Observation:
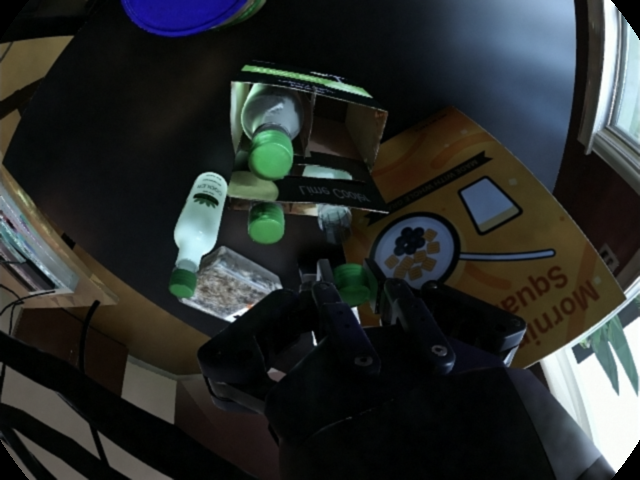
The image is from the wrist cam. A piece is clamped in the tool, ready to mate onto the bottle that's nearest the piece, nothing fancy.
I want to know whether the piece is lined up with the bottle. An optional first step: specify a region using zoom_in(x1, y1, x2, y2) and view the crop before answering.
zoom_in(280, 220, 420, 360)
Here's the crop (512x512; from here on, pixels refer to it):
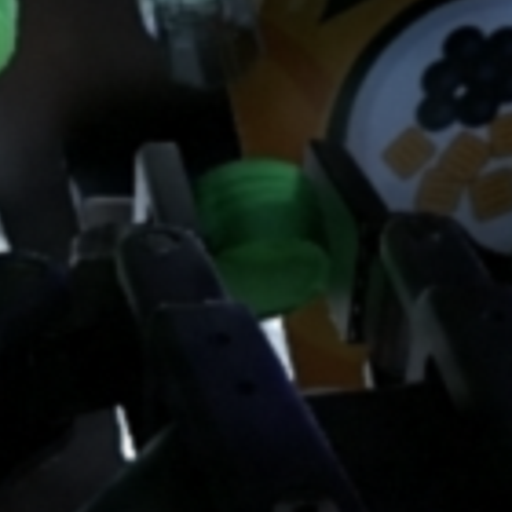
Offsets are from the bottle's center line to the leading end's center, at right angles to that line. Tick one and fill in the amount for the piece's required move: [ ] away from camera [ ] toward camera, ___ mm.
Toward camera, 7 mm
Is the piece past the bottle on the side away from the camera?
Yes
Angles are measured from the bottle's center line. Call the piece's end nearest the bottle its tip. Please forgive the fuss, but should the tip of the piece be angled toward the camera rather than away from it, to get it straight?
Yes
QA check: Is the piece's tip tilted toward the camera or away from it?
The tip is tilted 5° away from the camera.
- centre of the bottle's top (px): (213, 53)
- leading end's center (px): (246, 204)
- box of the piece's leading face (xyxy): [176, 155, 315, 248]
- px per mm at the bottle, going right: 5.2
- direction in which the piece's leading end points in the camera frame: [-0.08, -0.67, 0.74]
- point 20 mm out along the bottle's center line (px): (231, 133)
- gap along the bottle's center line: 31 mm
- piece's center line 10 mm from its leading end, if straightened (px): (256, 251)
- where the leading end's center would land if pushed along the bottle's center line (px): (217, 77)
